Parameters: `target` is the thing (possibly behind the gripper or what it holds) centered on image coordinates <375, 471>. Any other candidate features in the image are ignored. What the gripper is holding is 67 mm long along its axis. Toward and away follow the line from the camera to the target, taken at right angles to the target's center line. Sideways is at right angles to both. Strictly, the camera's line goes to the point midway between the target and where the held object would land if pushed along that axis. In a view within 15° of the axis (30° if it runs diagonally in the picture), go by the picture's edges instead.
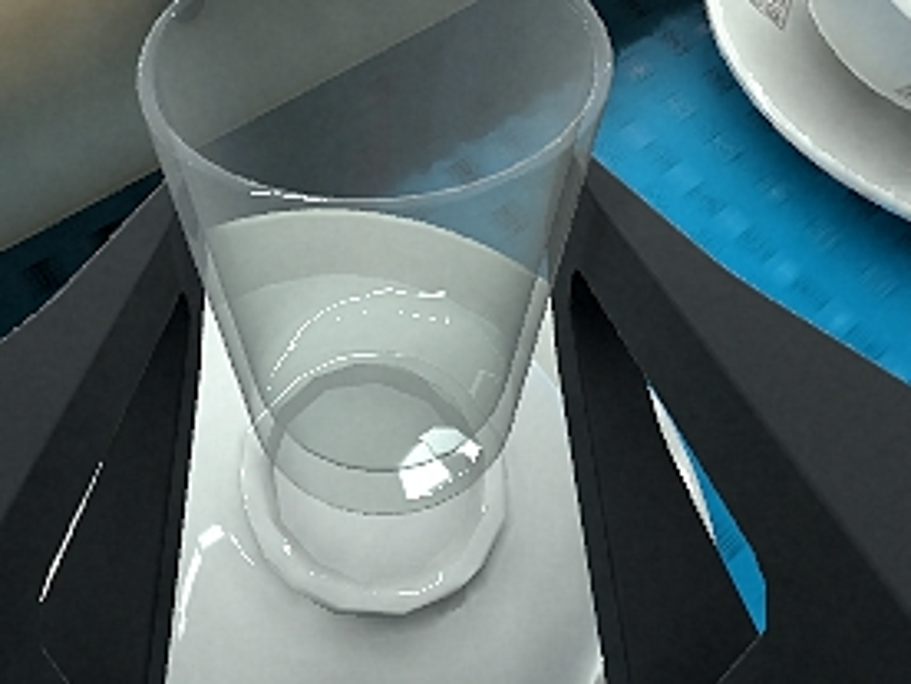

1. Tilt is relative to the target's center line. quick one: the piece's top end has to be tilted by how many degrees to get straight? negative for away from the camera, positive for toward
+8°
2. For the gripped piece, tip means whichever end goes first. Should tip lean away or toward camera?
away
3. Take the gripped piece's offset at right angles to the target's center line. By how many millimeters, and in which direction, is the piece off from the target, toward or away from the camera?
5.3 mm away from the camera
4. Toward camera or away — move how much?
5.3 mm toward the camera.
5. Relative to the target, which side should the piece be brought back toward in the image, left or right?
Right
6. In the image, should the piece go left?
No
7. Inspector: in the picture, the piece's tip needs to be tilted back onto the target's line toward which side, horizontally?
Left
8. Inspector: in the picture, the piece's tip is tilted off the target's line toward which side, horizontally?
Right
